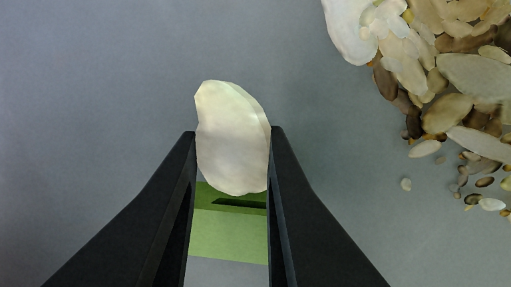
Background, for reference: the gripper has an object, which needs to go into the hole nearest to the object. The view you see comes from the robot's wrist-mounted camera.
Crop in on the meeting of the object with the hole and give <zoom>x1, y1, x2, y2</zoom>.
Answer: <zoom>120, 40, 340, 260</zoom>
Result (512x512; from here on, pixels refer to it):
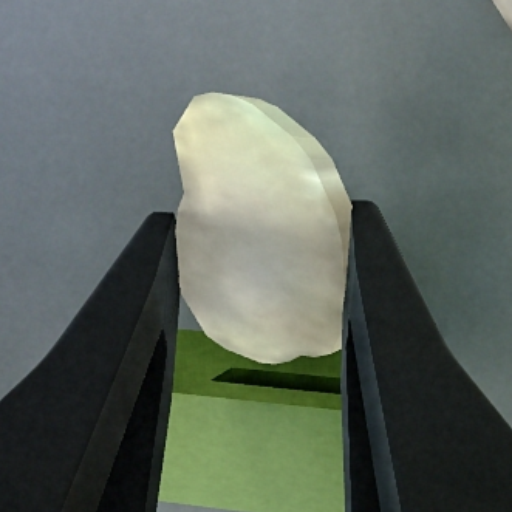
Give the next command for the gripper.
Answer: Shift the object 1.6 mm right and 3.0 mm farther from the camera. Then push it straight in.
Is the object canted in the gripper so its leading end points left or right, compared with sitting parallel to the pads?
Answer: Right
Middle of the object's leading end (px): [279, 360]
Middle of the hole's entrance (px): [293, 381]
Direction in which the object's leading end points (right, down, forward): [0.07, 0.72, 0.69]
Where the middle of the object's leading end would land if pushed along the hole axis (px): [285, 397]
